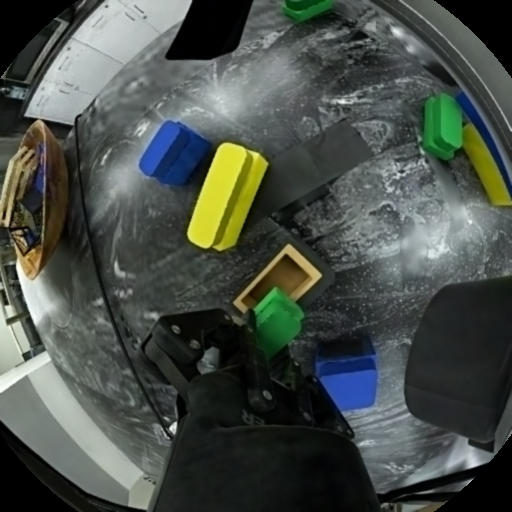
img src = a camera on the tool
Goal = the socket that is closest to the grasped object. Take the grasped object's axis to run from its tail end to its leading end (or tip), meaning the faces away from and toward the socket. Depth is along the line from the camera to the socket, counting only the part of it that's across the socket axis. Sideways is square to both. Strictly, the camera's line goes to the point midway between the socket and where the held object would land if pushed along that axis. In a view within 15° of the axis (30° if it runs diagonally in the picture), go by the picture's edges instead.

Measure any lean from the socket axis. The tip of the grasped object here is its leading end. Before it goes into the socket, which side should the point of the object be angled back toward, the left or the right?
It should be angled back toward the right.

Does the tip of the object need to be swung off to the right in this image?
Yes.

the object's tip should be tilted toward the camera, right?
yes

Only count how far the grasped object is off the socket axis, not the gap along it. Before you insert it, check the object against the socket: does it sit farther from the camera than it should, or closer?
Farther

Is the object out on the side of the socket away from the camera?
Yes
